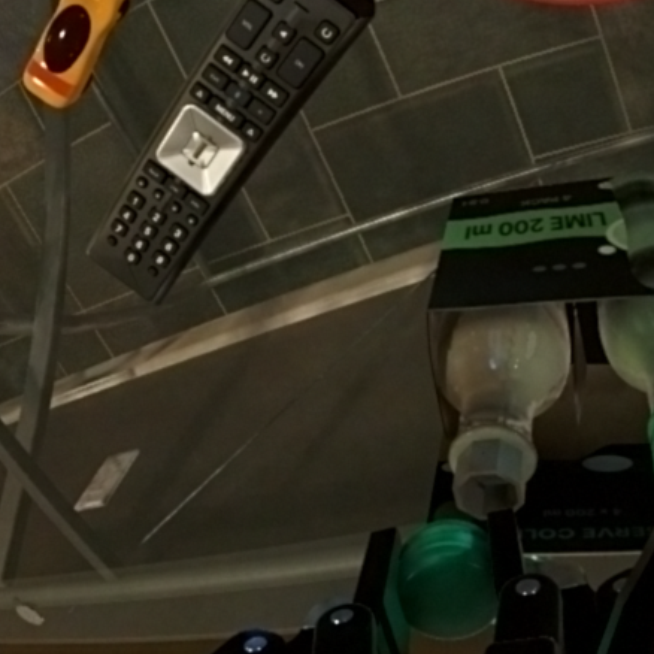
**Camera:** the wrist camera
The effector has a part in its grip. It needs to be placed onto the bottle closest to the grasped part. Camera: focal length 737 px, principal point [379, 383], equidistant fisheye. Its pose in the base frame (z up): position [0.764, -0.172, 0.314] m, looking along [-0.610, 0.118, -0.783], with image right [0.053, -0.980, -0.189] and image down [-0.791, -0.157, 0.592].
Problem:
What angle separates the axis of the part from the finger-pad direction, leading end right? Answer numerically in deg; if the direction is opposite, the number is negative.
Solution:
1
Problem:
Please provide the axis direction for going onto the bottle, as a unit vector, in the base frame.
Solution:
[0.00, 0.00, -1.00]
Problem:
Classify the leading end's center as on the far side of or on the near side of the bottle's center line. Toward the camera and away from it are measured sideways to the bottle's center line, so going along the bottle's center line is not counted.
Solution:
Near side
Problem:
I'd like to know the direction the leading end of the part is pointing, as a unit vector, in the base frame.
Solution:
[-0.29, 0.07, -0.95]
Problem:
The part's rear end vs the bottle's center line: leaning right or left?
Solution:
Right
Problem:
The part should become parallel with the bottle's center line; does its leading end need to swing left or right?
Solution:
Right
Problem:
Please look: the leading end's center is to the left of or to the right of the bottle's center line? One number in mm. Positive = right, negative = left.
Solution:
-8
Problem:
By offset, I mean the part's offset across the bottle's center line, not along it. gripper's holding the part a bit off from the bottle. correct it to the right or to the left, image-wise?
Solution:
to the right
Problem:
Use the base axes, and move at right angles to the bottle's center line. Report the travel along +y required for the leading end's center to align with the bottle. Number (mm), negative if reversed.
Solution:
-8
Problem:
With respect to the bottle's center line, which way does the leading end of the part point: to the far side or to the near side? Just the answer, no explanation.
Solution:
Far side
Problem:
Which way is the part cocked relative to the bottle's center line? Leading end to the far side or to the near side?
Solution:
Far side
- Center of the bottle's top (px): [488, 495]
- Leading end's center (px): [449, 561]
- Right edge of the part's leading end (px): [500, 565]
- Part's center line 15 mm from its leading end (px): [448, 596]
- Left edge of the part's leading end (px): [398, 557]
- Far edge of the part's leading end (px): [445, 601]
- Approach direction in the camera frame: [0.19, -0.59, 0.78]
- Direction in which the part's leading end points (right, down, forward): [0.09, -0.35, 0.93]
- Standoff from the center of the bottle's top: 28 mm
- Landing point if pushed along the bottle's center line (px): [461, 485]
